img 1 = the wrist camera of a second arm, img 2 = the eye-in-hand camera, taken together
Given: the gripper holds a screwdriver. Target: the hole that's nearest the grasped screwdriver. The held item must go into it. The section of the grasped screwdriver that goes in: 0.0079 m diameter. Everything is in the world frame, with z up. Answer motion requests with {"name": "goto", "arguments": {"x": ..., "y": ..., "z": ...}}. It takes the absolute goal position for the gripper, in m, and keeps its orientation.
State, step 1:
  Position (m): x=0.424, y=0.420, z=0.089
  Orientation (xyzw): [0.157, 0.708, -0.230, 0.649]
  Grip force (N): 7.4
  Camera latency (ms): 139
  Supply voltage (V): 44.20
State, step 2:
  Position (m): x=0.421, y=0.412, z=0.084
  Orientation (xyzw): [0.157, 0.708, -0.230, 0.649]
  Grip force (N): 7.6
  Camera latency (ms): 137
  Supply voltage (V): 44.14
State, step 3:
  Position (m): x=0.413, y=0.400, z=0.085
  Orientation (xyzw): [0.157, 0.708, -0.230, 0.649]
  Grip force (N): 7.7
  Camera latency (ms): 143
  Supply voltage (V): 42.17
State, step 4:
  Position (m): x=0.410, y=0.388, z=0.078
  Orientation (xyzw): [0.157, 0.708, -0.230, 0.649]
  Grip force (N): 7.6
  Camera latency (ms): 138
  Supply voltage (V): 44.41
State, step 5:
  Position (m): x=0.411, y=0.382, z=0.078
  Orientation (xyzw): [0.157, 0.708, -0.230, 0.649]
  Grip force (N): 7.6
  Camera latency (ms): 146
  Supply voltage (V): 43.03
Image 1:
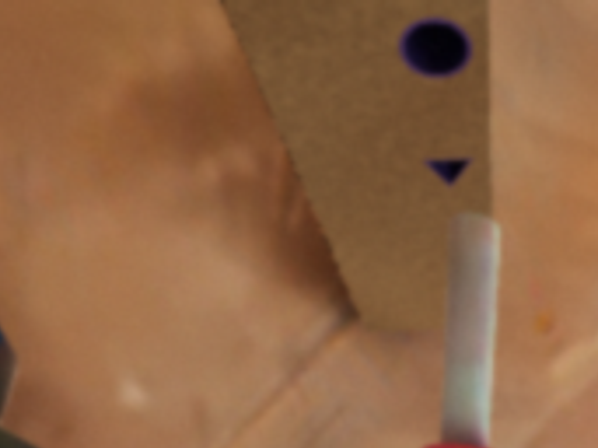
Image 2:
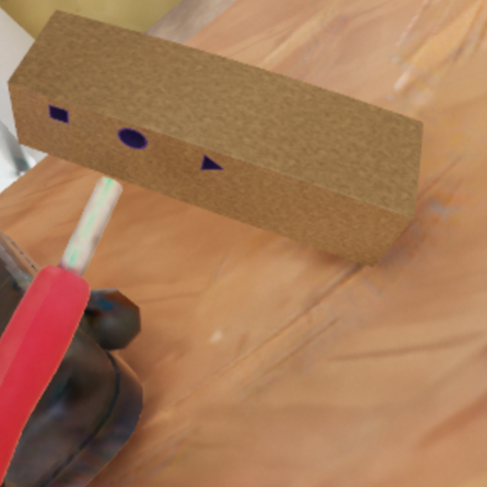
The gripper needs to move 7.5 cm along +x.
{"name": "goto", "arguments": {"x": 0.486, "y": 0.382, "z": 0.078}}
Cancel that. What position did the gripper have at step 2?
x=0.421, y=0.412, z=0.084
